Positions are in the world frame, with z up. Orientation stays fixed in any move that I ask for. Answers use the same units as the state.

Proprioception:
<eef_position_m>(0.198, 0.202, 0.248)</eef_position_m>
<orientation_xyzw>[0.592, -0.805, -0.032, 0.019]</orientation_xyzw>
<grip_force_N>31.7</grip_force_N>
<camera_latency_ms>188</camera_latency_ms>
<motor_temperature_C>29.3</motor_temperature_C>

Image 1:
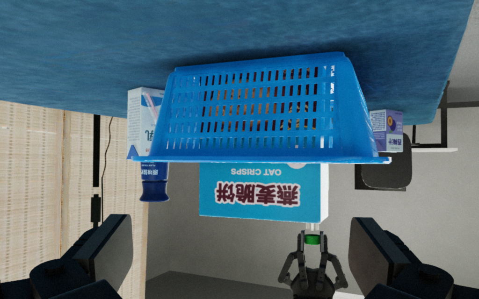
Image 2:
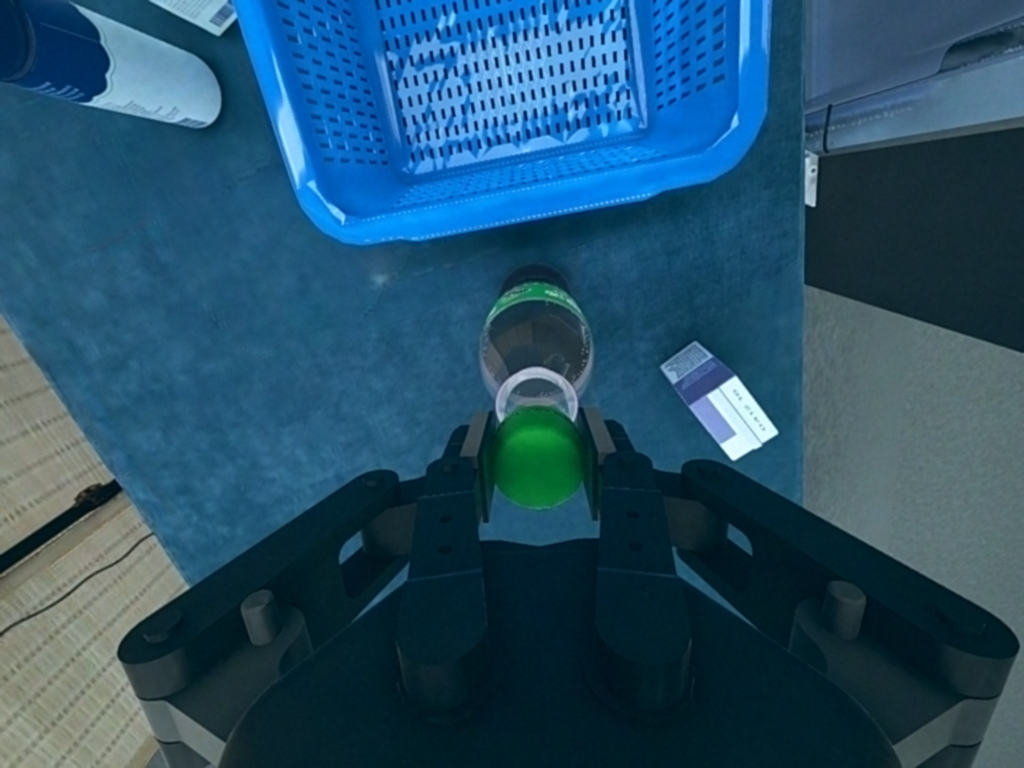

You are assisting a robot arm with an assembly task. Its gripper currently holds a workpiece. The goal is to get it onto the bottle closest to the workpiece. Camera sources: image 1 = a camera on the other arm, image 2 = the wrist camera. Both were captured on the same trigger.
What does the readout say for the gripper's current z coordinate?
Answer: 0.248 m
